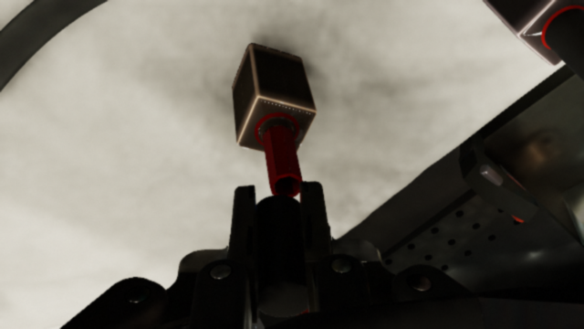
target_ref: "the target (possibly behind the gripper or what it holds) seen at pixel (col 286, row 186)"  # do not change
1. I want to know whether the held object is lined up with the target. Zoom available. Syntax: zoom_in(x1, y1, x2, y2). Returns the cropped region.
zoom_in(140, 79, 390, 329)
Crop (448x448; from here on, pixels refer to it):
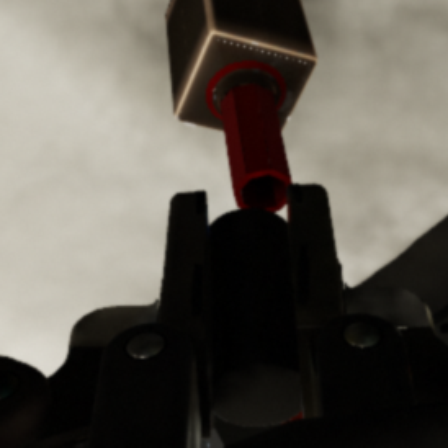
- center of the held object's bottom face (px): [248, 239]
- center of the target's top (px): [264, 192]
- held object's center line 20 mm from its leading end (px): [254, 323]
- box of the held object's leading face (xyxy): [202, 206, 293, 270]
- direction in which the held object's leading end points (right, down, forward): [-0.07, -0.64, 0.76]
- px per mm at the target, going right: 5.0
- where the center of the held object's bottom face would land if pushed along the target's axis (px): [239, 183]

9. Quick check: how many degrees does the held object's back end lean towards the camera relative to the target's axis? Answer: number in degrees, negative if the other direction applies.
1.5

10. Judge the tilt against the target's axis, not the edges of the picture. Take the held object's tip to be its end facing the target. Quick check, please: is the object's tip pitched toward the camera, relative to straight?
No

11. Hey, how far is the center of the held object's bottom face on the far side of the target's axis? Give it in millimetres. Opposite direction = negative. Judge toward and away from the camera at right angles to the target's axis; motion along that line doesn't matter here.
-4

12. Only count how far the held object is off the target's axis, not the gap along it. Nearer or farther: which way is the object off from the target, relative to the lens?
Nearer

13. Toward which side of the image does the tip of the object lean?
Right

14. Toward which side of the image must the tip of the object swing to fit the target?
Left
